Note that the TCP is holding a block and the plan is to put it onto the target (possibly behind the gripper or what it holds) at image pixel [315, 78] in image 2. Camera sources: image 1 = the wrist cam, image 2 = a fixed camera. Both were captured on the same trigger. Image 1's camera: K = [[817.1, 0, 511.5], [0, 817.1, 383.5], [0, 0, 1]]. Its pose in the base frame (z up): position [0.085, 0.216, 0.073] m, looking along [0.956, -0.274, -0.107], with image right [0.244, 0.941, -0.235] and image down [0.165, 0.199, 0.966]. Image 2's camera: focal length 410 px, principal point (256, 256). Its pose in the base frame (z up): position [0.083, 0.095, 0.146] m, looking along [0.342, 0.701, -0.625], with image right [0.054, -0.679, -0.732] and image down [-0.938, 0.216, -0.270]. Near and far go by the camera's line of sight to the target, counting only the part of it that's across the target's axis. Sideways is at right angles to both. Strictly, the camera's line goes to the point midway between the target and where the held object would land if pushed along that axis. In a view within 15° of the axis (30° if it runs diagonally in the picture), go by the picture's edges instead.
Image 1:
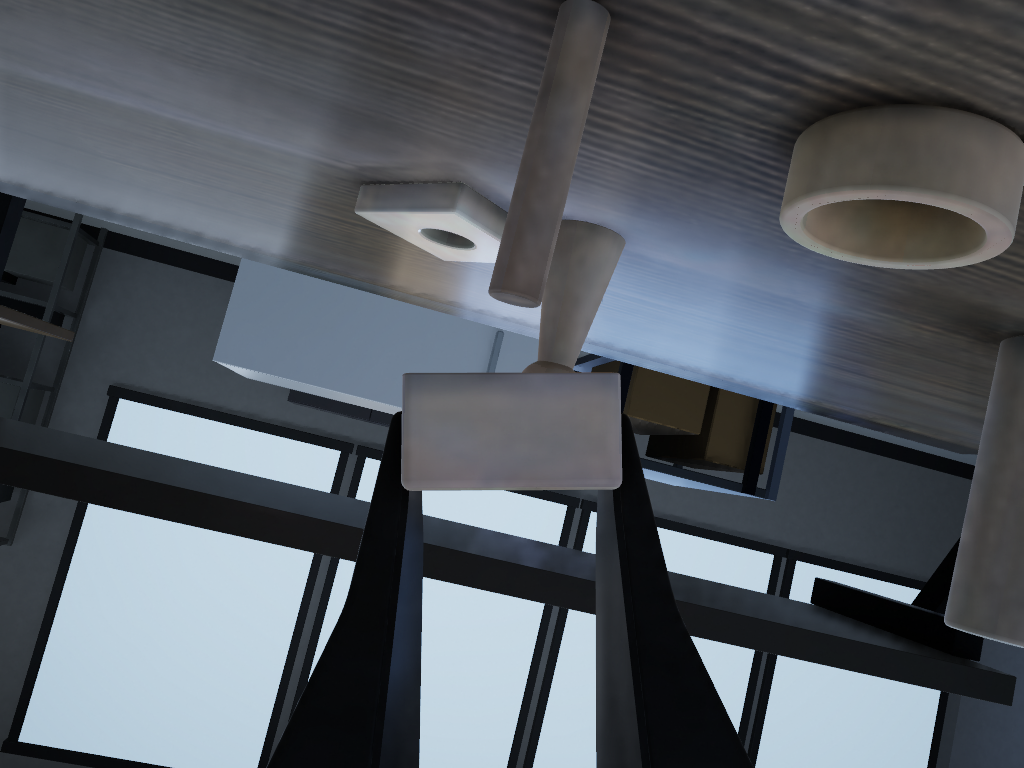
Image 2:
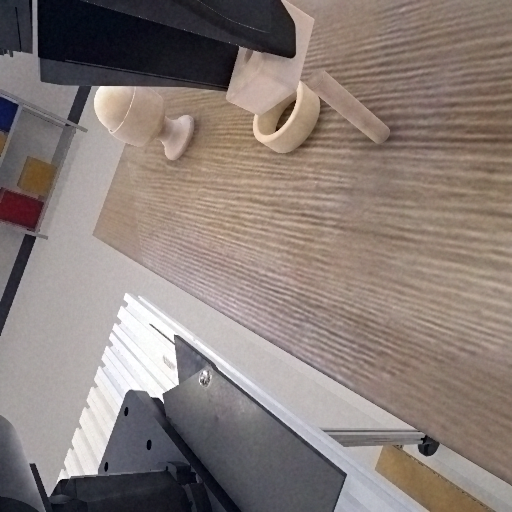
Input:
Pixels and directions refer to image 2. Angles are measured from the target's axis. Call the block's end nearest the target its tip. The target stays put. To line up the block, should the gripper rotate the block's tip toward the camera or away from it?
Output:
Rotate the tip 11° away from the camera.
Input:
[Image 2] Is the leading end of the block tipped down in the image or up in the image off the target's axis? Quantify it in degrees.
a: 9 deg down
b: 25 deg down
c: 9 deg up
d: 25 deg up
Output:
c
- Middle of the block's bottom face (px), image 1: (510, 382)
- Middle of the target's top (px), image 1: (513, 300)
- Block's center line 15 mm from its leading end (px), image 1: (510, 482)
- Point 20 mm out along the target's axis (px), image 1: (483, 422)
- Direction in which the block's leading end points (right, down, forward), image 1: [-0.01, -1.00, 0.10]
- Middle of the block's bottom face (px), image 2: (284, 71)
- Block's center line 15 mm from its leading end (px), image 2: (250, 52)
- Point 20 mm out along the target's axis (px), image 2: (280, 48)
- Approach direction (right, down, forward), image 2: [0.73, 0.27, 0.63]
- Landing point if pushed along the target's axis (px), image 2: (307, 90)
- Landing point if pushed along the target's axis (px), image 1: (531, 298)
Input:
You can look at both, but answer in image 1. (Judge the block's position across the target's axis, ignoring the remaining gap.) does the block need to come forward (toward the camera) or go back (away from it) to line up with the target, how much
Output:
back, 4.5 mm
